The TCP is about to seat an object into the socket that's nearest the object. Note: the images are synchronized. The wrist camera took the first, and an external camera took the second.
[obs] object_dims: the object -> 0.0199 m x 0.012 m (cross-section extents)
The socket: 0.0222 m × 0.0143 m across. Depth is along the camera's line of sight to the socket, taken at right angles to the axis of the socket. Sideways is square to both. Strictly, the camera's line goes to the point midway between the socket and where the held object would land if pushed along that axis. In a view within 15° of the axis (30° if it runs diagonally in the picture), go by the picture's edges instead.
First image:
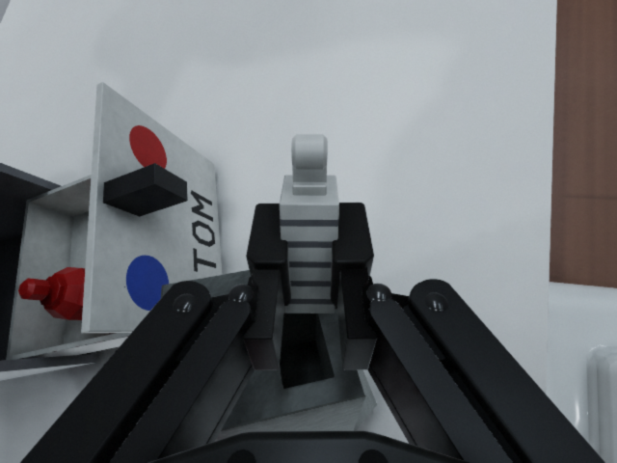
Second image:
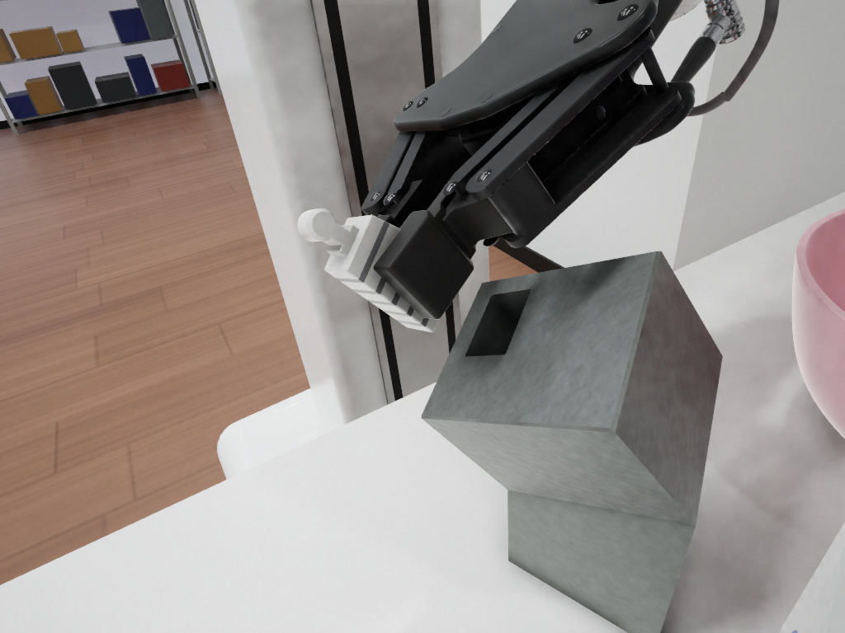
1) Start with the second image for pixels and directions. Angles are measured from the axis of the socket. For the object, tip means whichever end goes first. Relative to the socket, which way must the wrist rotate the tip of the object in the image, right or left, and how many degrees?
Left, 13 degrees

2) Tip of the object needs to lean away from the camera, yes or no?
No

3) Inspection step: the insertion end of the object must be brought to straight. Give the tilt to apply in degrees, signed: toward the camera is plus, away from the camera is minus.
6°

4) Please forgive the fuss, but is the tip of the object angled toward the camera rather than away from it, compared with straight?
No

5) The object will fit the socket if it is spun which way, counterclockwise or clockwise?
counterclockwise

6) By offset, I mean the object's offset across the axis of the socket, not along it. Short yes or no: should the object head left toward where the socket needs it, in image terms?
No
